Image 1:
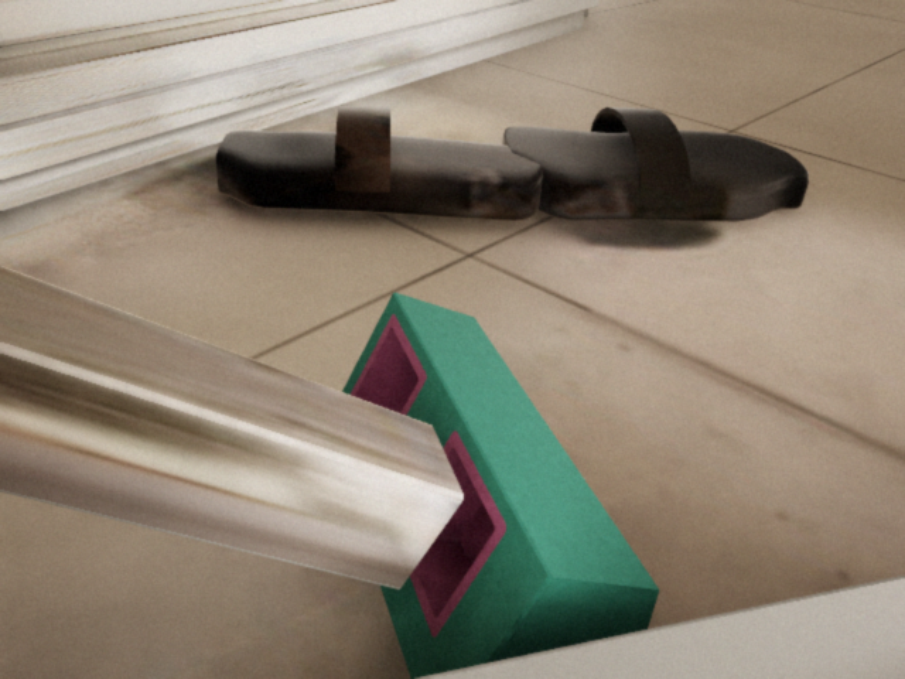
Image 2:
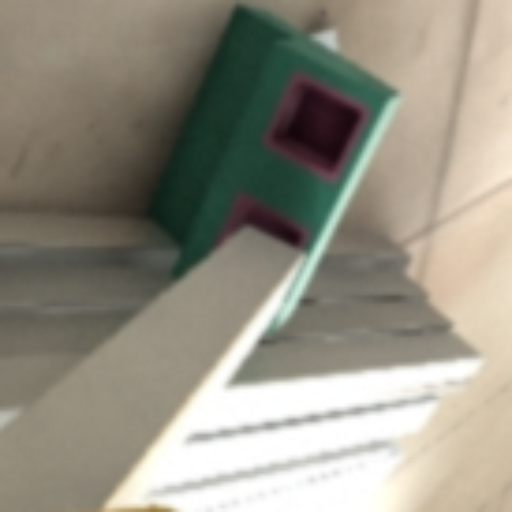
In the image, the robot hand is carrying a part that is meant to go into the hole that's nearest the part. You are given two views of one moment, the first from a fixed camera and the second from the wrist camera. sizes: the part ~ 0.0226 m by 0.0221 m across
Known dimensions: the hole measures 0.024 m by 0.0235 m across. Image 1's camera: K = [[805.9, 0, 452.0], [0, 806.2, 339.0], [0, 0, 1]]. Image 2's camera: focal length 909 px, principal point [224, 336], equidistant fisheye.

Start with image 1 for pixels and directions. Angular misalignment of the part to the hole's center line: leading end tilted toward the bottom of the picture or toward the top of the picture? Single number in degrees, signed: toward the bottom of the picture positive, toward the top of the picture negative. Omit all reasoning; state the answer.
7
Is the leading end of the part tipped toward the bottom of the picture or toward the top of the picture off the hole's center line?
Down
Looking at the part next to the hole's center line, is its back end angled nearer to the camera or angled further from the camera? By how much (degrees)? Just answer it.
0 degrees
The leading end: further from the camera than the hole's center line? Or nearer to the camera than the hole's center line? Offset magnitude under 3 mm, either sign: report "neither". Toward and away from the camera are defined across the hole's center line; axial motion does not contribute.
Nearer
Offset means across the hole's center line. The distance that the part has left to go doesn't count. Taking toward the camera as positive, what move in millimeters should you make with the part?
-5 mm
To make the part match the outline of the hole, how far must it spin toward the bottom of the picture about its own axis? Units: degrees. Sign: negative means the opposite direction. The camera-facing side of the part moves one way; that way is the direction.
2
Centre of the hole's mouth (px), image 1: [444, 530]
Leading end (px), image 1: [415, 504]
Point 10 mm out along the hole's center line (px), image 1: [401, 523]
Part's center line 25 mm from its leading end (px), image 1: [294, 466]
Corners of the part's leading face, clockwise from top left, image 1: [431, 423], [465, 497], [398, 592], [373, 510]
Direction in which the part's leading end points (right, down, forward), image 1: [0.80, 0.35, 0.48]
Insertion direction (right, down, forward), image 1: [0.83, 0.24, 0.51]
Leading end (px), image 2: [262, 266]
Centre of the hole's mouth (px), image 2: [258, 245]
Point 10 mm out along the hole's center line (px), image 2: [249, 252]
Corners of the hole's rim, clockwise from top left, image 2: [242, 200], [302, 233], [274, 290], [216, 257]
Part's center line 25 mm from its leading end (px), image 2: [245, 285]
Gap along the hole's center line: 11 mm
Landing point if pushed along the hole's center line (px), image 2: [272, 259]
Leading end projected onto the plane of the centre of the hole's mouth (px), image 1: [463, 512]
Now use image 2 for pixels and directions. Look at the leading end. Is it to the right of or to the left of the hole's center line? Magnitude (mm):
5 mm right
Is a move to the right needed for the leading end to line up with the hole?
No
